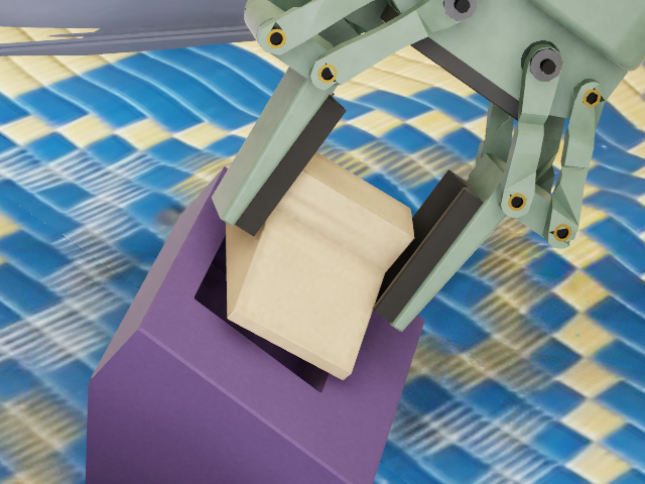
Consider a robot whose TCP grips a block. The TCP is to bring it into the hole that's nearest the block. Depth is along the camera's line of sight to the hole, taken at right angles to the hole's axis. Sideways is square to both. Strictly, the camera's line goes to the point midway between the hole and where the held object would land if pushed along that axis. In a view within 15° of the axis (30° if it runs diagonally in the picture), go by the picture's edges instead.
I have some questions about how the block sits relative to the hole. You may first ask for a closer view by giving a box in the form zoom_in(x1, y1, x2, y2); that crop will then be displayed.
zoom_in(130, 120, 490, 480)
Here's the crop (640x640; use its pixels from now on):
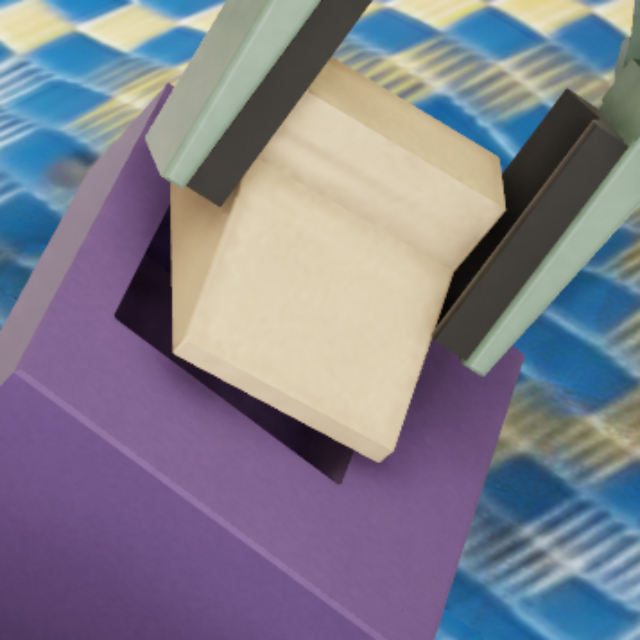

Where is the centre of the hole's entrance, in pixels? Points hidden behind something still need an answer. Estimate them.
(263, 321)

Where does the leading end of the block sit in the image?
(273, 313)

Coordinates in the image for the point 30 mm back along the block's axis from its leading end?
(379, 218)

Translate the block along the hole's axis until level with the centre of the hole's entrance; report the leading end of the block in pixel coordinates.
(264, 322)

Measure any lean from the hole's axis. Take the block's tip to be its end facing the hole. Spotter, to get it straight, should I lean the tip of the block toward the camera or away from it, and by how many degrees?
Away from the camera, 3.4°

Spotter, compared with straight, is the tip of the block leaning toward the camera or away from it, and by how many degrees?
Toward the camera, 3.4°

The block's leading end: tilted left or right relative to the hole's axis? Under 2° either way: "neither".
left

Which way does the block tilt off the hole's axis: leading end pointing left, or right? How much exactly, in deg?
left, 3.0°

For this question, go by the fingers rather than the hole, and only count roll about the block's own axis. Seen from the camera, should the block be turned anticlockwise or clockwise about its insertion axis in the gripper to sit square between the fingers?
Clockwise

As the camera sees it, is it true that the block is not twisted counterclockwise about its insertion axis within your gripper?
No

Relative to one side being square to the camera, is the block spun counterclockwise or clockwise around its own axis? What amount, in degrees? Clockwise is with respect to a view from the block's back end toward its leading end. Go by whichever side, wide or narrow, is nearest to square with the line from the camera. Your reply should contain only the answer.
counterclockwise, 33.3°

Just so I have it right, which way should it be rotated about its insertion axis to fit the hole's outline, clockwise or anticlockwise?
Clockwise

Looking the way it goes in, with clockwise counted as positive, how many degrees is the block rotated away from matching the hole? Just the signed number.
-18.6
